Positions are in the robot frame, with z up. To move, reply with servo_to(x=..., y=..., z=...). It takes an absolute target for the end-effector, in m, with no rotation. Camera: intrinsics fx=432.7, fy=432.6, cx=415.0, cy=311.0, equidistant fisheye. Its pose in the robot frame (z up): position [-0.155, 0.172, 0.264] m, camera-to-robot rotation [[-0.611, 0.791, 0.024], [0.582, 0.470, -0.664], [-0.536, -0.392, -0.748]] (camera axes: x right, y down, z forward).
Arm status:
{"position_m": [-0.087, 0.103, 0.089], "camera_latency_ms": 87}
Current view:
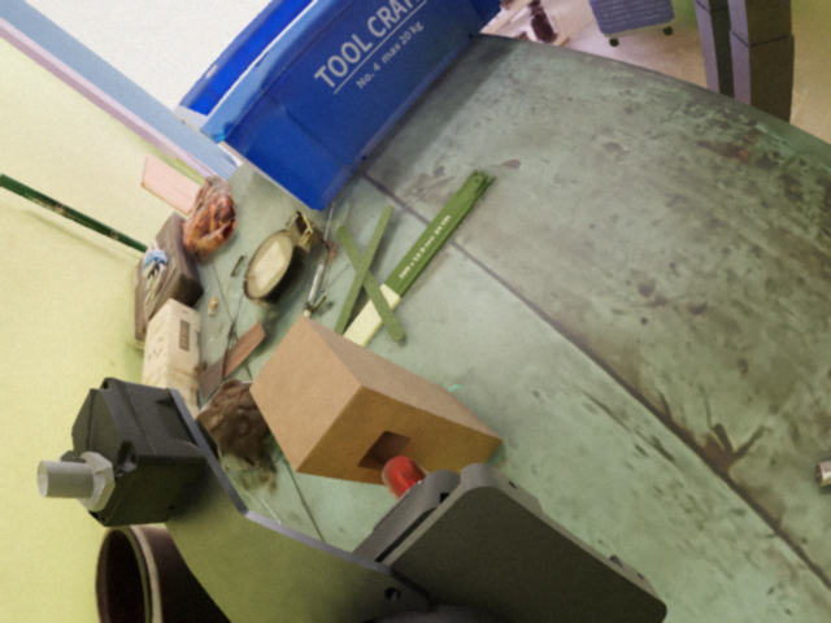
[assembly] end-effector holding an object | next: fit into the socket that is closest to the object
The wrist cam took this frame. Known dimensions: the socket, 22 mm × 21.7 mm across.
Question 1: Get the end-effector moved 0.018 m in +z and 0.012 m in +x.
servo_to(x=-0.075, y=0.103, z=0.107)
